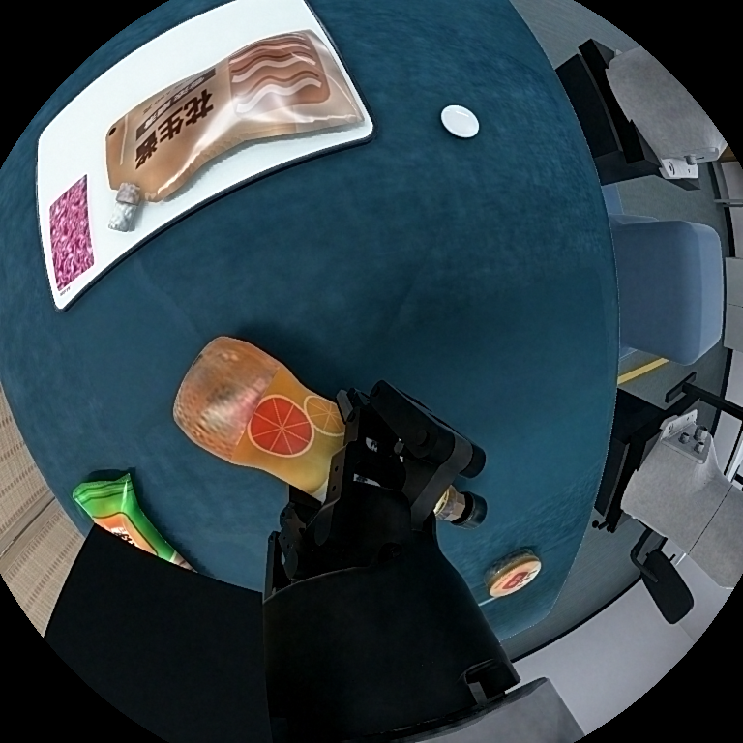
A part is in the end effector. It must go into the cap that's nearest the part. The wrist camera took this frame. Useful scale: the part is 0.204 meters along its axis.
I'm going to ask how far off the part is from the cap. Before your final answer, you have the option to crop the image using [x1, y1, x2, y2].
[400, 450, 500, 550]
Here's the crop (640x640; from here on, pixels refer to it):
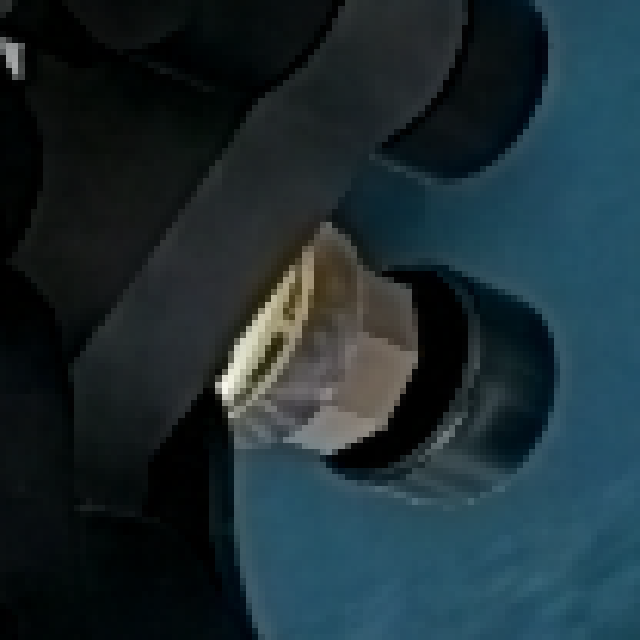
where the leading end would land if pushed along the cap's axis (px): (373, 370)
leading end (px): (348, 361)
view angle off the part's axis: 48 degrees
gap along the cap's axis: 4.7 mm
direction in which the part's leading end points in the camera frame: [0.82, 0.50, 0.26]
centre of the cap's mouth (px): (385, 368)

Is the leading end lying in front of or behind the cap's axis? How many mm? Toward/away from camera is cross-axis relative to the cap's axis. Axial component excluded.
behind, 1.9 mm
